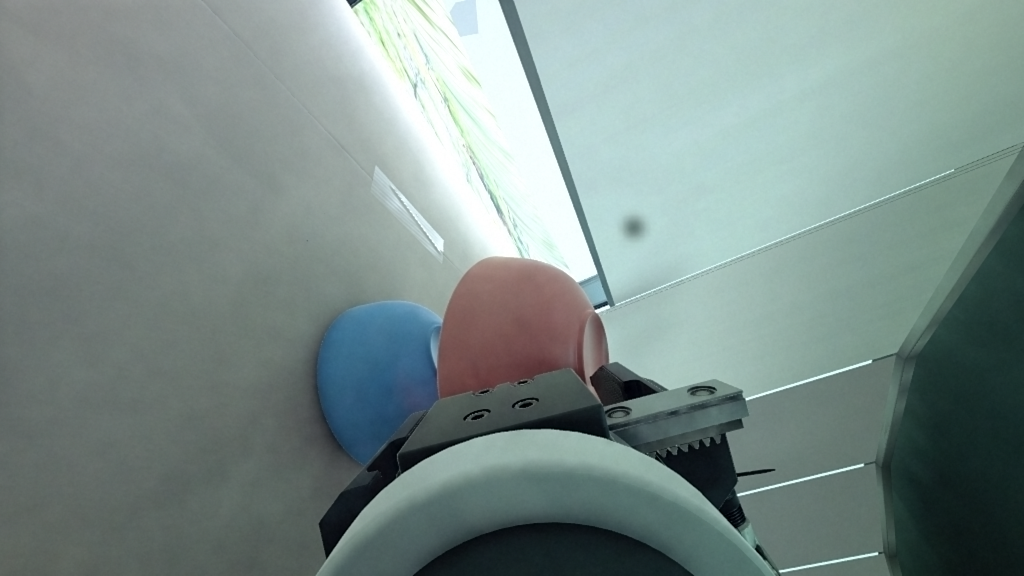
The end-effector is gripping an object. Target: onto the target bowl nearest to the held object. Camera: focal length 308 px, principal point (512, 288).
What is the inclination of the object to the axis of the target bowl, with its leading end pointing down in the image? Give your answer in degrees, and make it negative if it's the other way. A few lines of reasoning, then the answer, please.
Leading end at (508, 357)
50 mm back along its center line: (583, 358)
If it were straight, that would be at (581, 329)
The difference has a component of 25.6 px down in the image
At about 1.73 px/mm, that's 25.6 / 1.73 = 14.8 mm
Its tail end leans asin(14.8 / 50) = 17° that way, so its leading end points up in the image
Answer: -17

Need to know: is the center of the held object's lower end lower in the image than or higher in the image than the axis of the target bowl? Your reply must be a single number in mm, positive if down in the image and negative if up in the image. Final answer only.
15.9

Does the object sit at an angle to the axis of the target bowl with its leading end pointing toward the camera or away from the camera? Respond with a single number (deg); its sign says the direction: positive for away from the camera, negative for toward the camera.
16

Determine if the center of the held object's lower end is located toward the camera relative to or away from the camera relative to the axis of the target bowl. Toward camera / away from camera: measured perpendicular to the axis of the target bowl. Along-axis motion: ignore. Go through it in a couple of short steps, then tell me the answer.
Leading end at (508, 357), target bowl at (450, 356)
Gap along the axis ≈ 53.2 mm
Pushed straight on, it lands at (440, 384)
Its miss has a component of 18.5 px toward the camera
Scale that way ≈ 0.69 px/mm
Offset = 18.5 / 0.69 = 26.8 mm
Answer: toward

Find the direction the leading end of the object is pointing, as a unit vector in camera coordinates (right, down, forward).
[-0.86, 0.11, 0.50]
